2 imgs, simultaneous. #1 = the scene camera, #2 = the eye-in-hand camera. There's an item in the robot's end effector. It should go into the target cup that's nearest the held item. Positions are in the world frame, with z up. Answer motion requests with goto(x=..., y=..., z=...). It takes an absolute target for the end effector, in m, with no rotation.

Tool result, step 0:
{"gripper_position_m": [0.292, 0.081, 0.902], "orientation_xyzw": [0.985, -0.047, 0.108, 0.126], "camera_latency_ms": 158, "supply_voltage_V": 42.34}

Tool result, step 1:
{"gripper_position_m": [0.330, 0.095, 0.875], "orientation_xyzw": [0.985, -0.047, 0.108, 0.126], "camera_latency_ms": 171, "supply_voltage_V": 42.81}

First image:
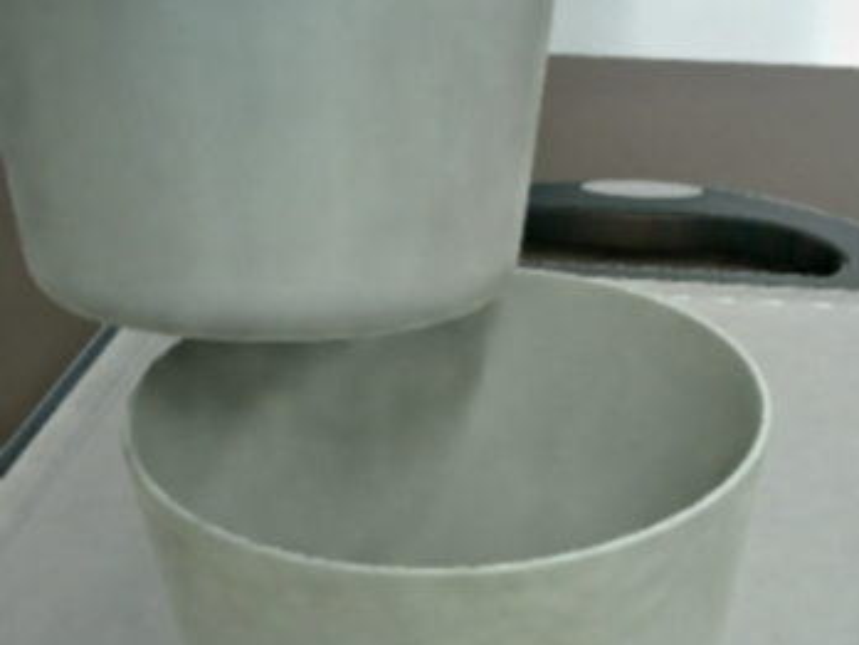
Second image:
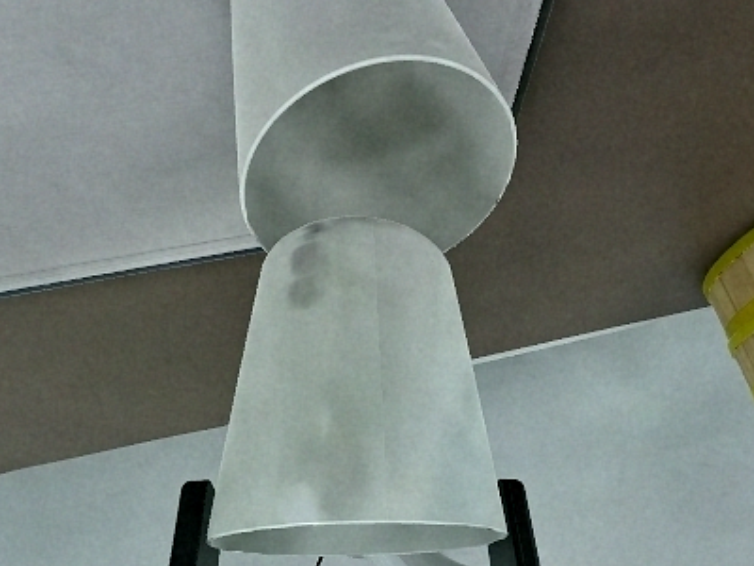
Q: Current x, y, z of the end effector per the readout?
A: [0.330, 0.095, 0.875]
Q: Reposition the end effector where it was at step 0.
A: goto(x=0.292, y=0.081, z=0.902)
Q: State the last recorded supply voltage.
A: 42.81 V
